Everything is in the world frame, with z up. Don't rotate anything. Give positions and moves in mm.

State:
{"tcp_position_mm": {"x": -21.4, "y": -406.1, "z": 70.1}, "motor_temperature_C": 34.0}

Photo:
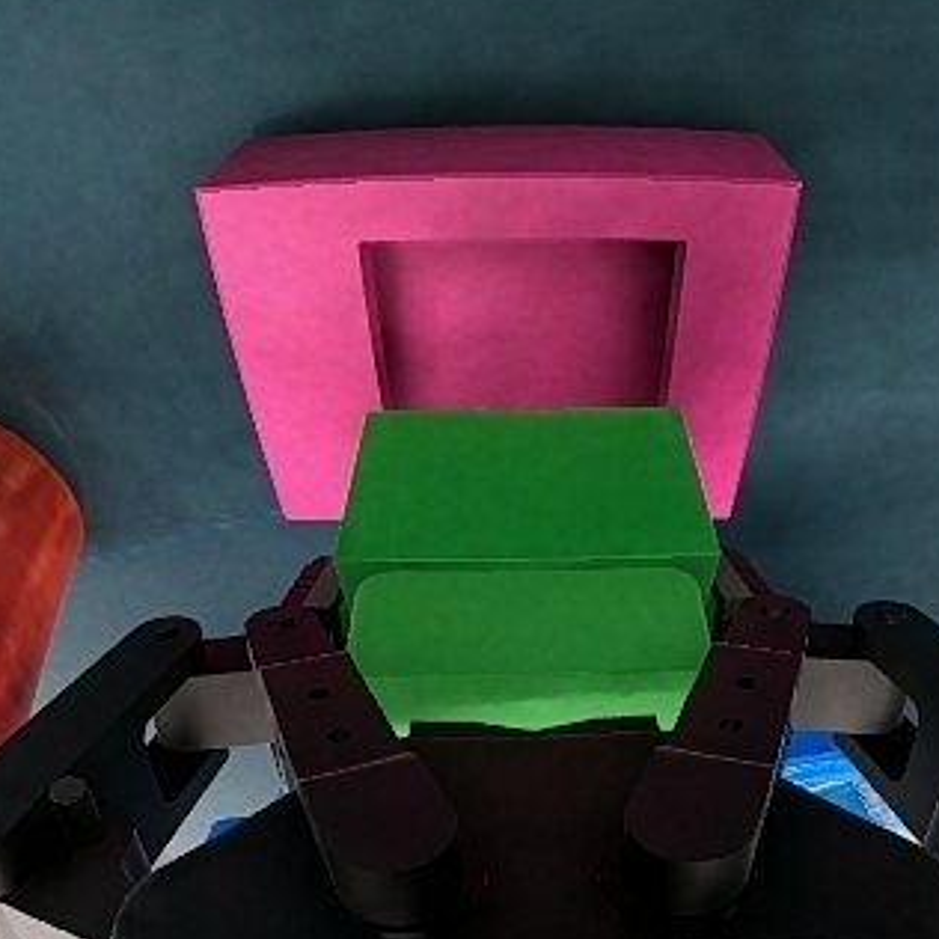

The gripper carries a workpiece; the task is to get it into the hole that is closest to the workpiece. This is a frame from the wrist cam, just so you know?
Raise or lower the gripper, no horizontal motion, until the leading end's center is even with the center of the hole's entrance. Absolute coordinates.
{"x": -21.4, "y": -406.1, "z": 46.1}

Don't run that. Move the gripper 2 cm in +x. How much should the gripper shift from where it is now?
{"x": 20.0, "y": 0.0, "z": 0.0}
